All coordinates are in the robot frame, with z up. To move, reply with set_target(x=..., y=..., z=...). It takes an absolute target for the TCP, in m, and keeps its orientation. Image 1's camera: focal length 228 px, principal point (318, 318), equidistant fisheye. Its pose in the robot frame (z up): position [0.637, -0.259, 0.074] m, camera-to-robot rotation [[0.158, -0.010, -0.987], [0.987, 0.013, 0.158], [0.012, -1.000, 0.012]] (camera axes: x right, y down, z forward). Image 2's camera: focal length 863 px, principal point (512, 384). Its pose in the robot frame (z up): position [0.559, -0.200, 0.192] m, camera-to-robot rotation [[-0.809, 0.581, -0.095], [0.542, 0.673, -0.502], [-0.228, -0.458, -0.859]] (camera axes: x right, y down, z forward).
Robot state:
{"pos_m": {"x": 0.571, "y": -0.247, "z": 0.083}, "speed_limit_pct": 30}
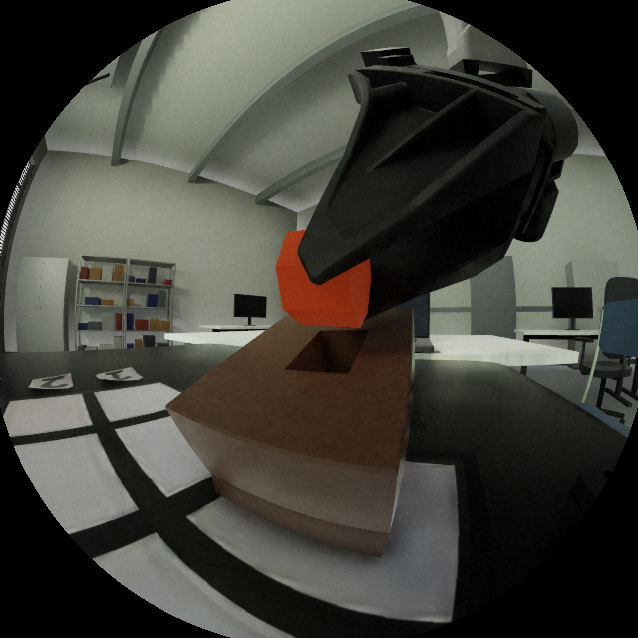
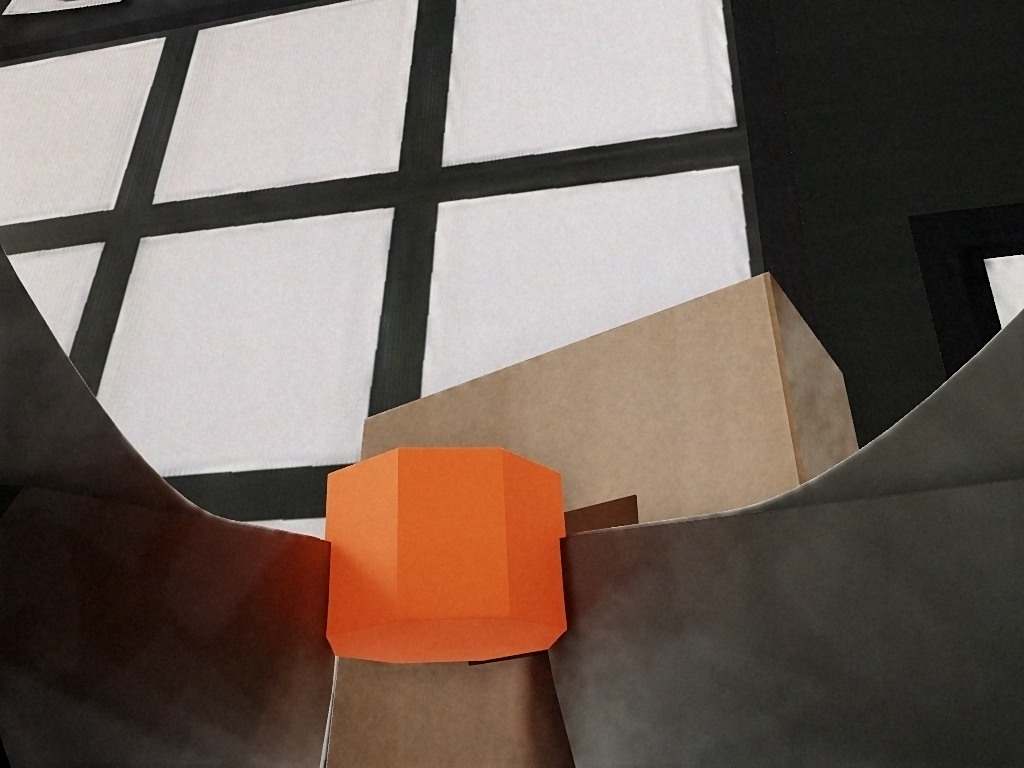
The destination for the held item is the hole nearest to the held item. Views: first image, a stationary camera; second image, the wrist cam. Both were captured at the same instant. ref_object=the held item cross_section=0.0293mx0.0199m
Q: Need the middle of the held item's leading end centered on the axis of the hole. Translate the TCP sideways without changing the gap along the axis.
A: set_target(x=0.570, y=-0.250, z=0.083)
